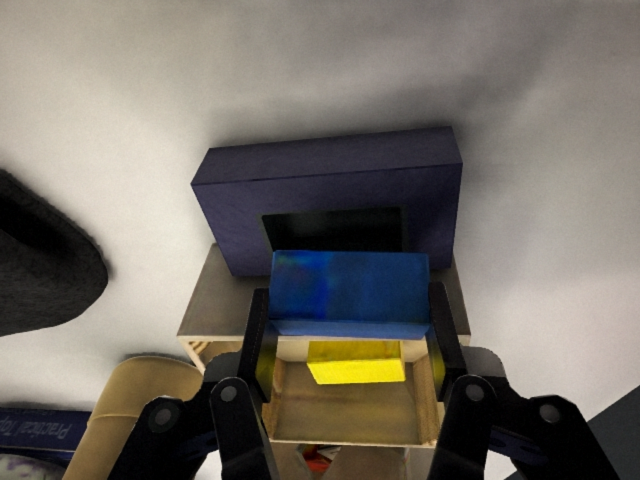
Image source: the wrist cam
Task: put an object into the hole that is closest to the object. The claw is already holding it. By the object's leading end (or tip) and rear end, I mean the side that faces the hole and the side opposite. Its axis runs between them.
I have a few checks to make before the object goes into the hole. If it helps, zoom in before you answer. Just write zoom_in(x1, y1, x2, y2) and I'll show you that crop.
zoom_in(160, 80, 500, 420)
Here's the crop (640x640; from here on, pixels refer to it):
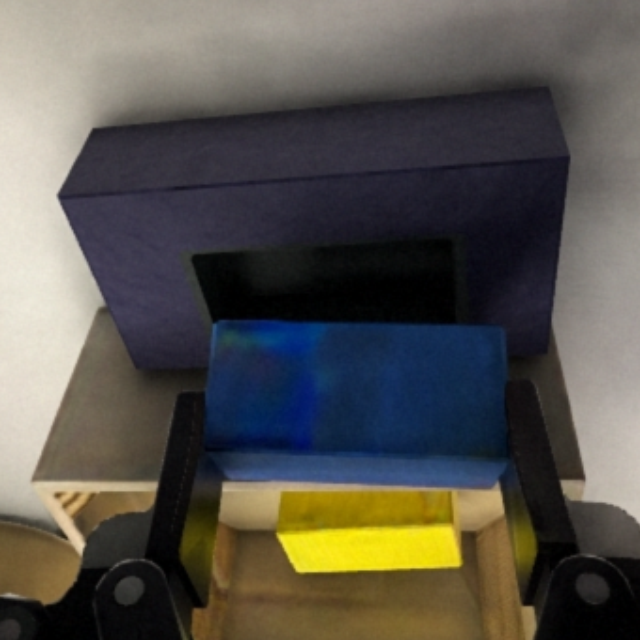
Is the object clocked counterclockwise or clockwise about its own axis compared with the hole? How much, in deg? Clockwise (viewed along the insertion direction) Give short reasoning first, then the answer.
Across its leading end, its midline runs from [226, 343] to [496, 348]
Matched to the hole, that would run from [228, 347] to [497, 345]
So it's rolled about 4° clockwise
So: Clockwise, 4°
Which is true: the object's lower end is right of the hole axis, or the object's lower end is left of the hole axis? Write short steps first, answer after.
Leading end at [358, 346], hole at [327, 294]
Gap along the axis ≈ 16.1 mm
Pushed straight in, it lands at [360, 295]
Its miss has a component of 33.3 px right
Scale that way ≈ 4.24 px/mm
Offset = 33.3 / 4.24 = 7.9 mm
So: Right
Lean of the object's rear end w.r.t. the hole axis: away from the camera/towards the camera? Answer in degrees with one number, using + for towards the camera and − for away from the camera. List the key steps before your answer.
If it were straight, the object would be seen about 48° from end-on
It's seen about 69° from end-on
Its rear end leans 69 - 48 = 21° away from the camera, so its leading end points towards the camera
So: -21
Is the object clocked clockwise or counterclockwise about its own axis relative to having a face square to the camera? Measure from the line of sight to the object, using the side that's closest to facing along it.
Counterclockwise
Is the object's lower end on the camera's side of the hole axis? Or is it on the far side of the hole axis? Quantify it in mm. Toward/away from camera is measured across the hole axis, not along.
Camera's side, 0.1 mm
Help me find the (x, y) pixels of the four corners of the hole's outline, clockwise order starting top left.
[189, 254], [456, 237], [457, 332], [218, 342]
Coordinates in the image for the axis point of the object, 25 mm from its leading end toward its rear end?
[355, 459]
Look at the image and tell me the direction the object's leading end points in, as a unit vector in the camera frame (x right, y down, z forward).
[0.06, -0.91, 0.41]
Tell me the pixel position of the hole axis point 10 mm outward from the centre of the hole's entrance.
[324, 324]
